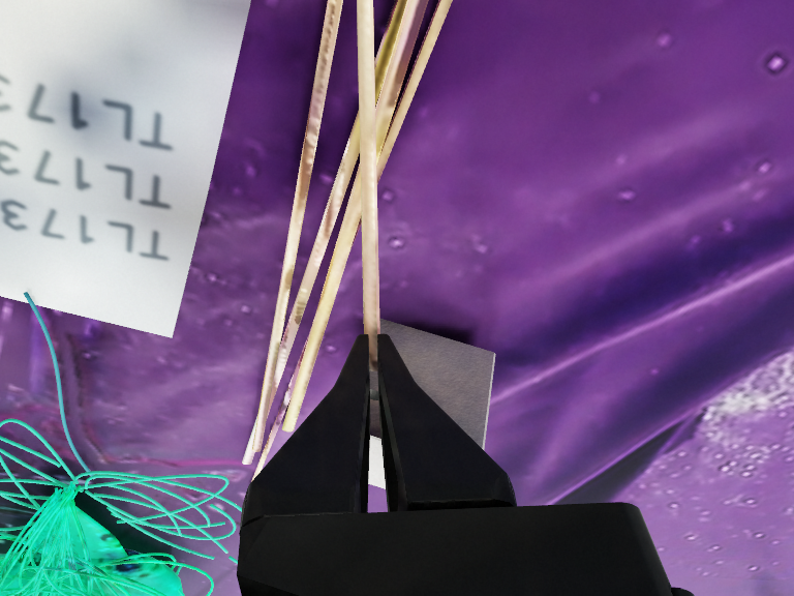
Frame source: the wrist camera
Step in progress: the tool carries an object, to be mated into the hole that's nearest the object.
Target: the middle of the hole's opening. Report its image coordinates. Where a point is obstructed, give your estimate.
(373,394)
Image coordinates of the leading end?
(372,368)
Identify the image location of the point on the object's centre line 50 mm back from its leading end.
(369,224)
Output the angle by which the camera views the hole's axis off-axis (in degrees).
43°
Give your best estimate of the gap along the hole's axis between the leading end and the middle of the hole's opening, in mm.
11.6 mm
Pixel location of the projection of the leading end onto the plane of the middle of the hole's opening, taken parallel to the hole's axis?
(366,393)
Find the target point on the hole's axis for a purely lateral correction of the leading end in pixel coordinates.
(379,369)
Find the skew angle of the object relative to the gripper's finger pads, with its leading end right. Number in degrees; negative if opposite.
0
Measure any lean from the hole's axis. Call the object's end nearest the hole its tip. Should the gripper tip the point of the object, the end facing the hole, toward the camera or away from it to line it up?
Away from it
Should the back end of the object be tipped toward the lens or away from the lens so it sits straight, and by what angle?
Toward the lens, 2°
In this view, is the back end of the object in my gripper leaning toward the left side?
Yes
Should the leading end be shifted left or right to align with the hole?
Right
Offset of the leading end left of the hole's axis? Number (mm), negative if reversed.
2.2
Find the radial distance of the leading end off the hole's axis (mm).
2.2 mm
